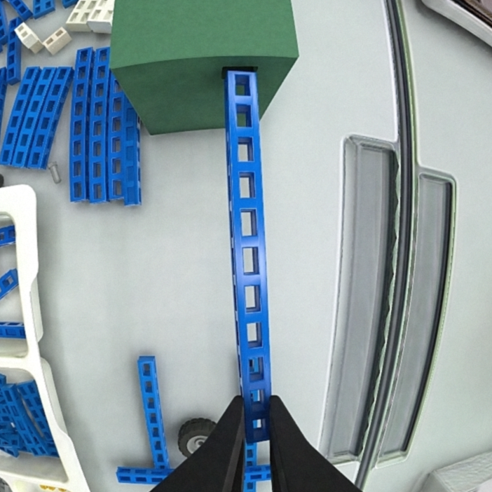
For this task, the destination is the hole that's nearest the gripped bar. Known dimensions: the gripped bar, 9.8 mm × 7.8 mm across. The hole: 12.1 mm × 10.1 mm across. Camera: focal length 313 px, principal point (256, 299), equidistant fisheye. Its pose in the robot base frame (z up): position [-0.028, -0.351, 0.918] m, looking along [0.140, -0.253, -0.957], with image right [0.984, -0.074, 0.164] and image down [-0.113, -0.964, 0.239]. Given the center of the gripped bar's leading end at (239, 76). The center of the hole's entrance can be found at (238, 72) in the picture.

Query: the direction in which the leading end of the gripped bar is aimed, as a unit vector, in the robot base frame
[0.04, 1.00, -0.08]

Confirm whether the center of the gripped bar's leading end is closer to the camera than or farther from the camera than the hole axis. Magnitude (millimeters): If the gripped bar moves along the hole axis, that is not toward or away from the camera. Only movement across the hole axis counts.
2 mm closer

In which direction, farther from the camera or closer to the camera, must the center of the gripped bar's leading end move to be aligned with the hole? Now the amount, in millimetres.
2 mm farther

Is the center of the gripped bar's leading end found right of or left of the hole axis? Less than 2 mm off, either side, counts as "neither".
neither

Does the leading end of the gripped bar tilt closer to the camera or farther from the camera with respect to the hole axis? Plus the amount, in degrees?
4.9 degrees farther

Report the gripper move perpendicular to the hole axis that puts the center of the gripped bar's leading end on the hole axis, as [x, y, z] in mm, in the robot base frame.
[0.2, 0.0, -2.4]

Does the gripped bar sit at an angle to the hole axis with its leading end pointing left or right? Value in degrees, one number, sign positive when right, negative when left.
+1.5

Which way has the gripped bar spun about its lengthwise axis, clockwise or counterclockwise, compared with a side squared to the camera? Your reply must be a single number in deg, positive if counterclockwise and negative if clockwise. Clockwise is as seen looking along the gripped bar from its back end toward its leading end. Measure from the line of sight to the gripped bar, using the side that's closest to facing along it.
-11.8

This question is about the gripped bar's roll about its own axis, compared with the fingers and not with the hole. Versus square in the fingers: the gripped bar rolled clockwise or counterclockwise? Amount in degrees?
13.8 degrees clockwise

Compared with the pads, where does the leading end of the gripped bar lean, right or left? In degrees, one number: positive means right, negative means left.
-1.9
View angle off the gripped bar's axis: 58.7 degrees
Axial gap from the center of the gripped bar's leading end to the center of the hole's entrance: 3 mm
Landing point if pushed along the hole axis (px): (239, 69)
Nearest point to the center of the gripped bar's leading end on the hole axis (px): (239, 79)
